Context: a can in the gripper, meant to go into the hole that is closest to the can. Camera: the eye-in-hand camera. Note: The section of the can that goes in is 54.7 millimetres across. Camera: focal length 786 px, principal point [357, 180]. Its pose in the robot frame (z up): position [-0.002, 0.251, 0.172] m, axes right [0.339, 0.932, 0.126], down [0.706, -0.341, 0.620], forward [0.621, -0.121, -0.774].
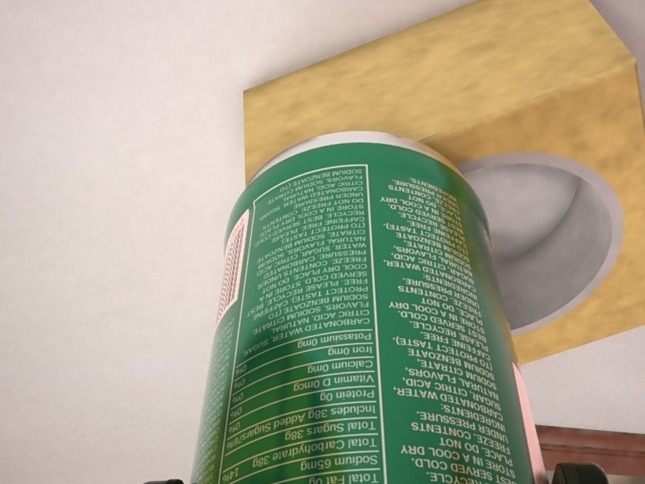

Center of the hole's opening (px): [496, 257]
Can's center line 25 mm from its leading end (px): [360, 316]
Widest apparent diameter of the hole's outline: 239 px
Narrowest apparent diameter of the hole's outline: 163 px
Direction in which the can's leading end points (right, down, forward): [-0.03, -0.65, 0.76]
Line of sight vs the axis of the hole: 47.4 degrees
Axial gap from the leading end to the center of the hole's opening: 3.2 mm
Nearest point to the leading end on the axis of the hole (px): [499, 267]
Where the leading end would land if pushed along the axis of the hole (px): [355, 215]
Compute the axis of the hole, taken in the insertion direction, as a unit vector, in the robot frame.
[0.00, 0.00, -1.00]
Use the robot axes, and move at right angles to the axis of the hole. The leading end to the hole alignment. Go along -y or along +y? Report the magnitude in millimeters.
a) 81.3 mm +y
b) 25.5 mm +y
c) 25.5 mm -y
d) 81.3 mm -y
b
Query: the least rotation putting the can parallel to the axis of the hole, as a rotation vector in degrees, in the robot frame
[-6, 0, 0]
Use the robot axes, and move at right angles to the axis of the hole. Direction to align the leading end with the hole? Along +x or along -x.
+x
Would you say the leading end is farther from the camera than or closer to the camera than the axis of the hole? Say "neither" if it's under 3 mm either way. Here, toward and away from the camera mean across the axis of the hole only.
Closer
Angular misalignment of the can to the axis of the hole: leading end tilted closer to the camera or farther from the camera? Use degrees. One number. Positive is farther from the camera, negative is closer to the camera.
-0.5
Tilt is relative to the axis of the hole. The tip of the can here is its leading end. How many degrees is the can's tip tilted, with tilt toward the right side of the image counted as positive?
6.0°
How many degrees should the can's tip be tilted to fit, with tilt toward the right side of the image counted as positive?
-6.0°
